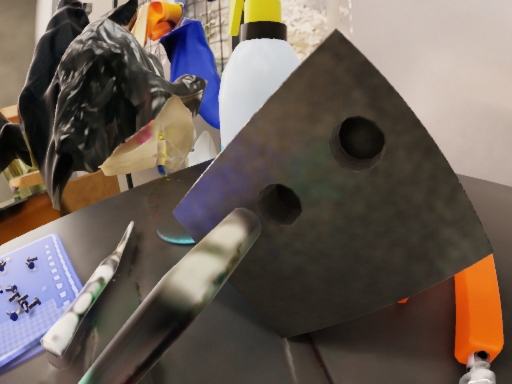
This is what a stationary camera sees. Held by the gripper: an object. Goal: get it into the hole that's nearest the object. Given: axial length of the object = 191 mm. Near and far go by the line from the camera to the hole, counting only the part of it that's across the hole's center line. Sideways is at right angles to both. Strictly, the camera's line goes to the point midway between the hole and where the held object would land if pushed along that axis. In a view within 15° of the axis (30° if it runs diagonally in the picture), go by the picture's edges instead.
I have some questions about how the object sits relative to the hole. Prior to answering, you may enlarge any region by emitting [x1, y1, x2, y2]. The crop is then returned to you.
[150, 130, 340, 320]
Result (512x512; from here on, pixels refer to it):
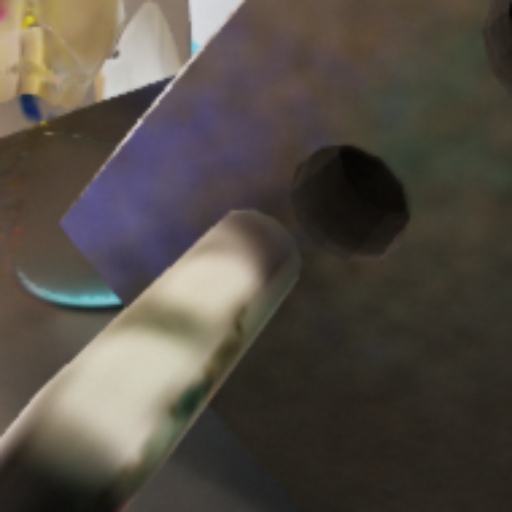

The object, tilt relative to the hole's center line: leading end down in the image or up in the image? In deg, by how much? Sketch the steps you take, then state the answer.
Leading end at [258, 251]
30 mm back along its center line: [89, 433]
If it were straight, that would be at [76, 409]
The difference has a component of 26.9 px down in the image
At about 12.08 px/mm, that's 26.9 / 12.08 = 2.2 mm
Its tail end leans asin(2.2 / 30) = 4° that way, so its leading end points up in the image
So: 4° up

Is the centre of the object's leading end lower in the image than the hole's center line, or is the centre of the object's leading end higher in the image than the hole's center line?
higher

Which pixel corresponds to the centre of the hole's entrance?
[347, 205]

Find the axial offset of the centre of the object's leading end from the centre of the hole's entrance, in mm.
19.5
